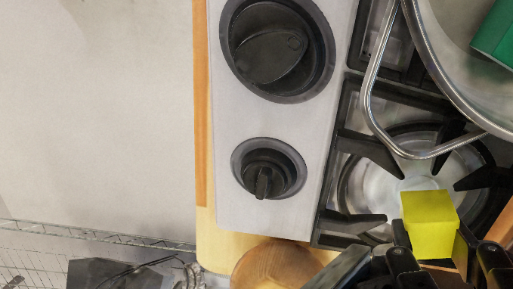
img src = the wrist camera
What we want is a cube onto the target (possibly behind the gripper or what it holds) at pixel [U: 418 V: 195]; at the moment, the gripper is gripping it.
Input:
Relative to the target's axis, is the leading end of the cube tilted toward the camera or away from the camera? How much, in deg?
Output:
toward, 0.6 degrees
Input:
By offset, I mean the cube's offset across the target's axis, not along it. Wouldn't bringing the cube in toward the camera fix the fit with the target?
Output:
No
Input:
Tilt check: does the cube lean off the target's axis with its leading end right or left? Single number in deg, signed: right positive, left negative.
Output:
1.1
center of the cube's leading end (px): (422, 207)
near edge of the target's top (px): (413, 179)
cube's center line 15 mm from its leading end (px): (426, 224)
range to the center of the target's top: 20.4 cm
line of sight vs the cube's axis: 42.0 degrees
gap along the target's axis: 22.2 mm
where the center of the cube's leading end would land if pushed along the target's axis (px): (416, 187)
